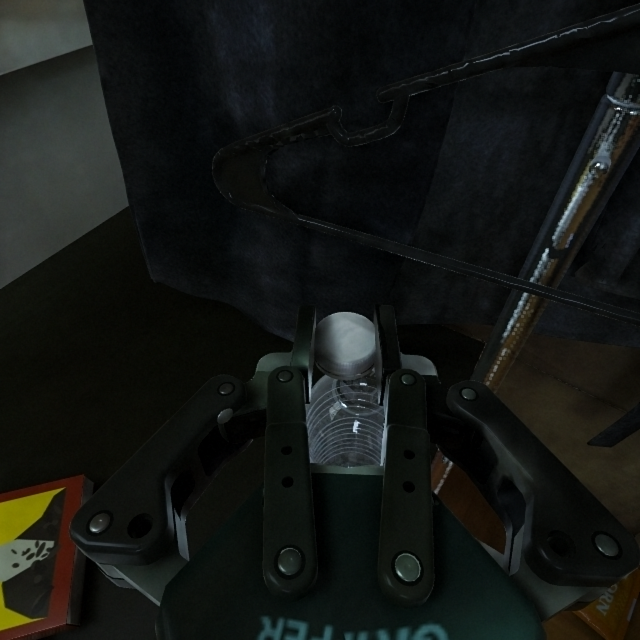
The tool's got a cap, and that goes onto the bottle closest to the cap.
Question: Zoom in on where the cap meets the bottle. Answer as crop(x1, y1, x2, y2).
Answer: crop(260, 300, 400, 440)
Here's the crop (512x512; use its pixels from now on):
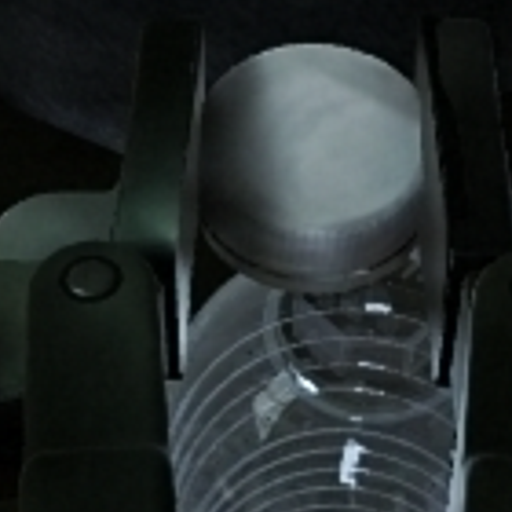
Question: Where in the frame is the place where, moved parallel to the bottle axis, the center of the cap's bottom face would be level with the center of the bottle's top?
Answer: x=309, y=291
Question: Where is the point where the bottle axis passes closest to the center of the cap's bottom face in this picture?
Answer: x=384, y=174
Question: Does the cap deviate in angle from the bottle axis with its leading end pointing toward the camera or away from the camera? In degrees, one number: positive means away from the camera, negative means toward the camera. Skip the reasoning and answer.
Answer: 0
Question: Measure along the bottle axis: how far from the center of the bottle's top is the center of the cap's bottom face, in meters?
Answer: 0.0221 m
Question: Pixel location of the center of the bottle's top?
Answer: x=375, y=274
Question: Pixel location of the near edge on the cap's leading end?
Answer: x=304, y=295
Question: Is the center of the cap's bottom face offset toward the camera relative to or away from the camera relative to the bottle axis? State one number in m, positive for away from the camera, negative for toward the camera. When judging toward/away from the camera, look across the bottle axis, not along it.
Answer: -0.0034
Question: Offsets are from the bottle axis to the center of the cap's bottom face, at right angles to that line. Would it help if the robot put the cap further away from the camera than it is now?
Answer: Yes
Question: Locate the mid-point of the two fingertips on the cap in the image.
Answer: x=313, y=80
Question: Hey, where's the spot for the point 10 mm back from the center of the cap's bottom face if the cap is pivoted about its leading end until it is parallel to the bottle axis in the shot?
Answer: x=313, y=140
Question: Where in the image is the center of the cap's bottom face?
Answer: x=312, y=192
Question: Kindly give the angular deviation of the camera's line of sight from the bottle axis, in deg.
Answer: 33°
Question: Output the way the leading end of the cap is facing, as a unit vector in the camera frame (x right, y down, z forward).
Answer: [0.03, 0.64, 0.76]
